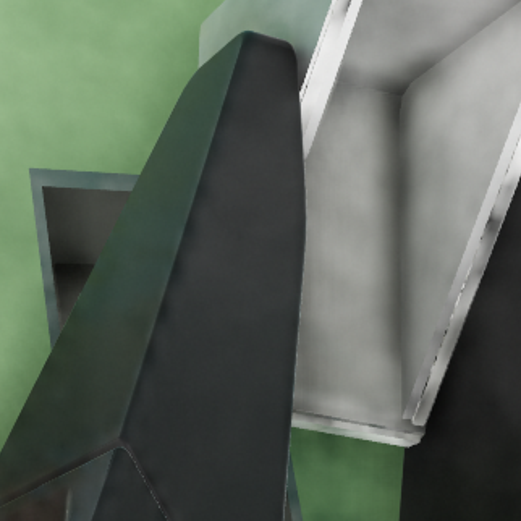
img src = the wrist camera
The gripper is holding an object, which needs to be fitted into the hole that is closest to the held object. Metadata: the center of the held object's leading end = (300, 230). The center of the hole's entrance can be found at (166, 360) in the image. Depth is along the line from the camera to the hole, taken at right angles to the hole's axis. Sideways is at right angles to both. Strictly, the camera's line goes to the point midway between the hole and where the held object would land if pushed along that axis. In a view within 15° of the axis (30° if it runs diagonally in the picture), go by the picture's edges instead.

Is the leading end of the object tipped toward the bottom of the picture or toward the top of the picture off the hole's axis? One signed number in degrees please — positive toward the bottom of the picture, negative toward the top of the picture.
-3

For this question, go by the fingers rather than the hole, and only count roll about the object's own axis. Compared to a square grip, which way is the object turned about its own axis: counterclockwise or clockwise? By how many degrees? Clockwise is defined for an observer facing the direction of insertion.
Counterclockwise, 1 degree

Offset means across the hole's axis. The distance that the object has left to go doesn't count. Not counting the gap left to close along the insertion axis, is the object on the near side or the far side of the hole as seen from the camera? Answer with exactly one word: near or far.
far

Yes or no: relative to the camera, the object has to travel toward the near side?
Yes

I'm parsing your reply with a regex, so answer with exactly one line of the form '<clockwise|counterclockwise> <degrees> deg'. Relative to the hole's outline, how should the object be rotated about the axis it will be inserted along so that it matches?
counterclockwise 10 deg

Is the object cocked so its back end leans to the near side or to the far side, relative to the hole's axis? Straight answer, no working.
Near side

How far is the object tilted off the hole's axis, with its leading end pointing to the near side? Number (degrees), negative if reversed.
-5
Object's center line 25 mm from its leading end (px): (477, 110)
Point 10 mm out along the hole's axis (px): (217, 317)
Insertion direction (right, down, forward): [-0.40, 0.48, 0.78]
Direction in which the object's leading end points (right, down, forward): [-0.38, 0.40, 0.83]
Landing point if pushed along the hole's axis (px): (173, 339)
